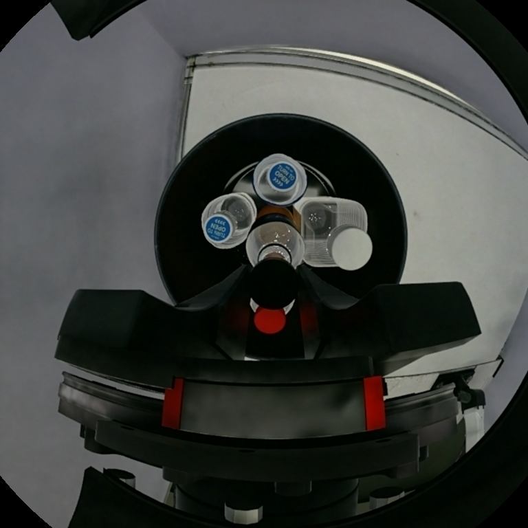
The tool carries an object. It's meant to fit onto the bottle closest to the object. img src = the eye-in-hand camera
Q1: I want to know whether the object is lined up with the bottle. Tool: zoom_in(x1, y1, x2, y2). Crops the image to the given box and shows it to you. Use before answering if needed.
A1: zoom_in(200, 190, 320, 310)
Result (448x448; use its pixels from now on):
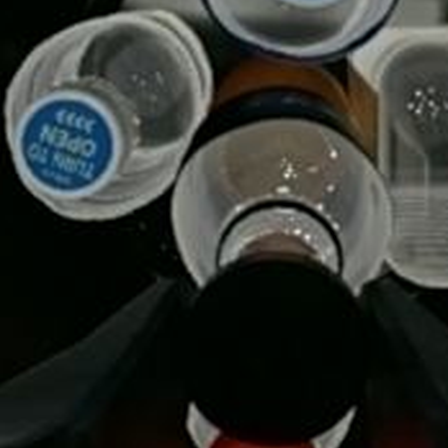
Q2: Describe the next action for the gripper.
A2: Tilt the object's back end 10° away from the camera, pivoting on its leading end. Move the object 7.5 mm away from the camera. Then push it straight on.
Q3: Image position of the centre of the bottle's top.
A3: [278, 279]
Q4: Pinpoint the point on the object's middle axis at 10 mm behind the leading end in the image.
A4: [274, 355]
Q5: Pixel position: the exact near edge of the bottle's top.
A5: [281, 225]
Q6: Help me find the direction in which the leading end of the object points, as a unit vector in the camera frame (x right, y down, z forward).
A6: [0.06, -0.15, 0.99]
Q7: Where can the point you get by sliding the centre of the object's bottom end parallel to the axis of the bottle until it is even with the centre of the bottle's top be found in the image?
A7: [281, 247]
